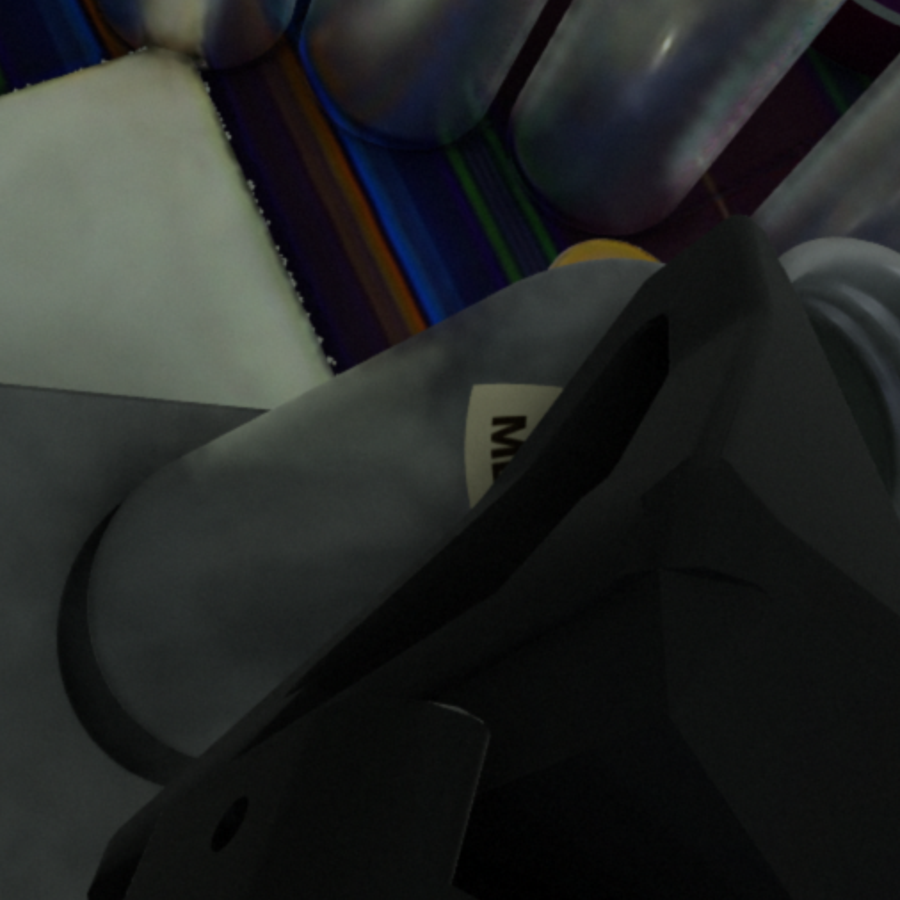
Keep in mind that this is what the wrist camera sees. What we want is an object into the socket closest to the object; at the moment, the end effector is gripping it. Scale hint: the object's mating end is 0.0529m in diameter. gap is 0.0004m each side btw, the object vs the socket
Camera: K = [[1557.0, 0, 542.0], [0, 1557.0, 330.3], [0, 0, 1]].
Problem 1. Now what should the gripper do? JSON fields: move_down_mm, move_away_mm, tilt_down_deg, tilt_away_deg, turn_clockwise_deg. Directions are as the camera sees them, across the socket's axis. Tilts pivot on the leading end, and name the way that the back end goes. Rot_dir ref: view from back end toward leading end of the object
{"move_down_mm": 3.9, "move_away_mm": -2.3, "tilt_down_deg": 7, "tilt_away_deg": 0, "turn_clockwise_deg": 0}

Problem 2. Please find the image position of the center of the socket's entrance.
[215, 627]

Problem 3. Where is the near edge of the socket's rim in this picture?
[56, 627]

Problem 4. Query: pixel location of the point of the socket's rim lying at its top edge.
[222, 469]

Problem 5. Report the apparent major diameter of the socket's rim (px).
323 px

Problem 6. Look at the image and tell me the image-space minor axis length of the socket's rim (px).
298 px

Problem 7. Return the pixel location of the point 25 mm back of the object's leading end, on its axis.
[300, 584]

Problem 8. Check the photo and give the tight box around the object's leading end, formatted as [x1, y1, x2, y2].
[84, 453, 374, 763]

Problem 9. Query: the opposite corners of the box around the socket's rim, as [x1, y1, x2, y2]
[56, 469, 358, 790]

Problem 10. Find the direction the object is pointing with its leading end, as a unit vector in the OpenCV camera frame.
[-0.55, 0.26, 0.80]

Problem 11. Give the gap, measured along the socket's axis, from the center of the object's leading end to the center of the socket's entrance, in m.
0.0036 m

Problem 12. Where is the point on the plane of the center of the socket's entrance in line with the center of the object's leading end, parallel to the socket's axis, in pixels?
[229, 603]

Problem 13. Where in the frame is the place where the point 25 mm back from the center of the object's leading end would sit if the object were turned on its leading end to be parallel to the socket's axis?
[299, 603]

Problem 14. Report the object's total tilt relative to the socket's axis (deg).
6.6 degrees
